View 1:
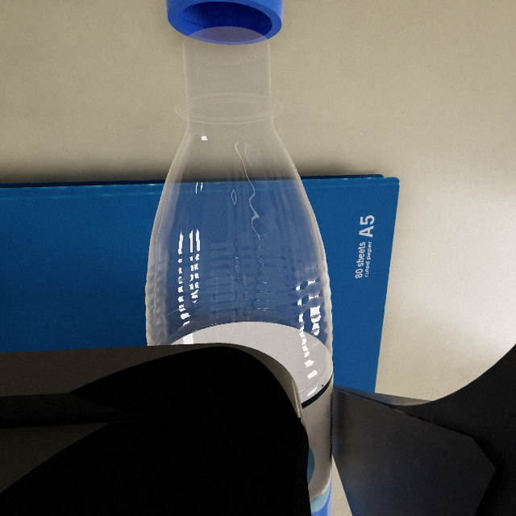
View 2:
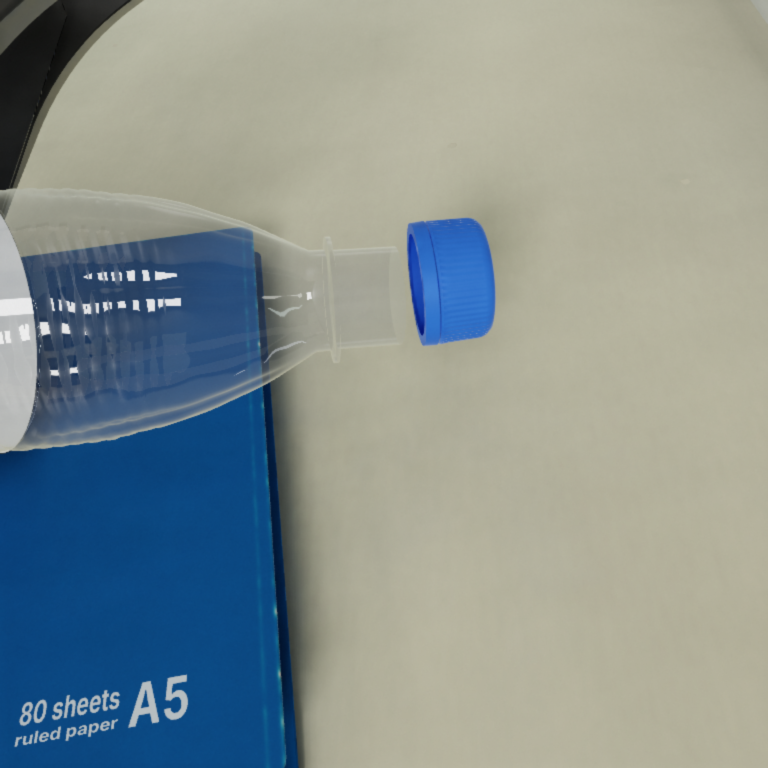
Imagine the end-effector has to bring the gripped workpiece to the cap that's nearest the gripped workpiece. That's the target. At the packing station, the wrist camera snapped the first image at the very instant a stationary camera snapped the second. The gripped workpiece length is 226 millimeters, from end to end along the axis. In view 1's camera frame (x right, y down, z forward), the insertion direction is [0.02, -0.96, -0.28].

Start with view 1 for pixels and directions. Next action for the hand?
Swing the gripped workpiece's back end 3.1° left and 4.6° away from the camera, pivoting on its leading end. Shift the gripped workpiece 2 mm toward the camera. Then slide it straight in.
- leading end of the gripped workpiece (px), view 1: (226, 48)
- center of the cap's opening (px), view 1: (225, 24)
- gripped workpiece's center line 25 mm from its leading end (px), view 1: (231, 139)
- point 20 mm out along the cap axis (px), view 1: (226, 102)
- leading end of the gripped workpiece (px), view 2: (397, 295)
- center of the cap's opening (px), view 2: (416, 285)
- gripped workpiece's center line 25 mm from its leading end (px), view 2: (299, 302)
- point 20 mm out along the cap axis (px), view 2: (338, 294)
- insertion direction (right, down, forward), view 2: [0.99, -0.13, 0.05]
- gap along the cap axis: 5 mm
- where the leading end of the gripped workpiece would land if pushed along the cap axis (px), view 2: (416, 293)
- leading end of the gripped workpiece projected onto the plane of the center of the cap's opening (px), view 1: (226, 27)
